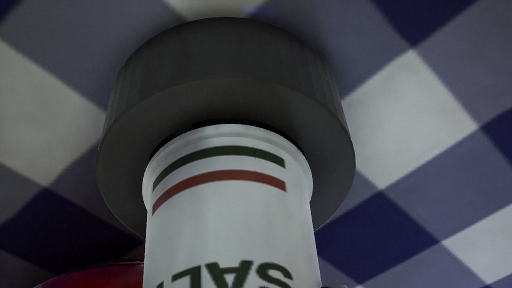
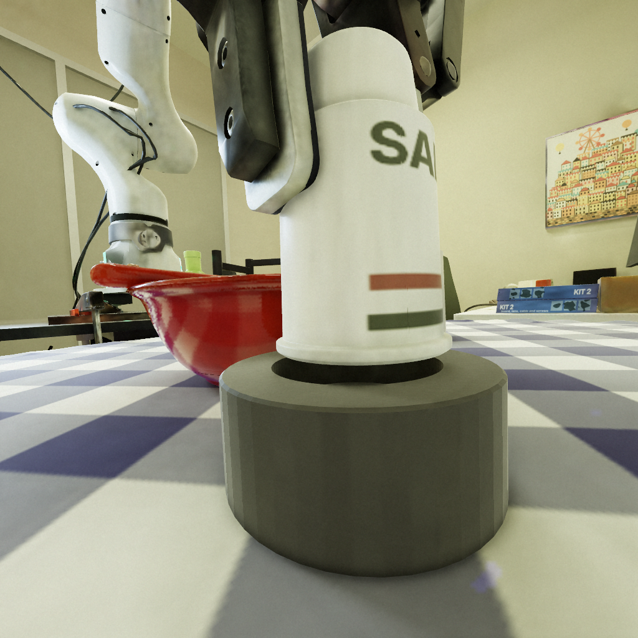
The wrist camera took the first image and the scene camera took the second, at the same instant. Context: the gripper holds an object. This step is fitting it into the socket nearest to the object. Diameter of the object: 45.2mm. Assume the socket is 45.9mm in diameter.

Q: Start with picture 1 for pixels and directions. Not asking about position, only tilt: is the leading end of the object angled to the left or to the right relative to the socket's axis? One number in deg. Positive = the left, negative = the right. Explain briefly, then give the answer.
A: Leading end at (228, 185)
20 mm back along its center line: (230, 244)
If it were straight, that would be at (229, 245)
The difference has a component of 0.8 px to the right
At about 4.12 px/mm, that's 0.8 / 4.12 = 0.2 mm
Its tail end leans asin(0.2 / 20) = 1° that way, so its leading end points to the left
Answer: +1

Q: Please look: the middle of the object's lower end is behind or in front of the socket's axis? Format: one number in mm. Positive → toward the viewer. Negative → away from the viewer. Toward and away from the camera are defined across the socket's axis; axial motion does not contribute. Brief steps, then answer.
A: Picture 1: leading end at (228, 185), socket at (227, 181)
Picture 2: leading end at (360, 347), socket at (354, 361)
Let g be the gap along the axis, d the offset away from picture 1's camera, and s the offset to the right in picture 1
s ≈ 0.1 mm
In picture 1 it looks 1.2 mm out along the axis: 0.72 g + 0.7 d = 1.2
In picture 2 it looks 3.7 mm out along the axis: 0.98 g + 0.15 d - 0.14 s = 3.7
Solving: g = 4.2 mm, d = -2.6 mm
Answer: +2.6

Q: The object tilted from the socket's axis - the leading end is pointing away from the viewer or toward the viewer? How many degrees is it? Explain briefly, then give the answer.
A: Leading end at (228, 185)
20 mm back along its center line: (230, 244)
If it were straight, that would be at (229, 245)
The difference has a component of 0.5 px toward the viewer
At about 2.55 px/mm, that's 0.5 / 2.55 = 0.2 mm
Its tail end leans asin(0.2 / 20) = 1° that way, so its leading end points away from the viewer
Answer: away, 1°
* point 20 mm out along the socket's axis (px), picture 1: (229, 238)
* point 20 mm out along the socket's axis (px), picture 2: (351, 290)
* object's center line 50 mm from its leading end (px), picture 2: (354, 157)
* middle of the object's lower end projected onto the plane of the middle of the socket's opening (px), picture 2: (361, 363)
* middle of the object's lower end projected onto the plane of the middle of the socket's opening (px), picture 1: (227, 174)

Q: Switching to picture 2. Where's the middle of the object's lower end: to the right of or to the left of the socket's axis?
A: right
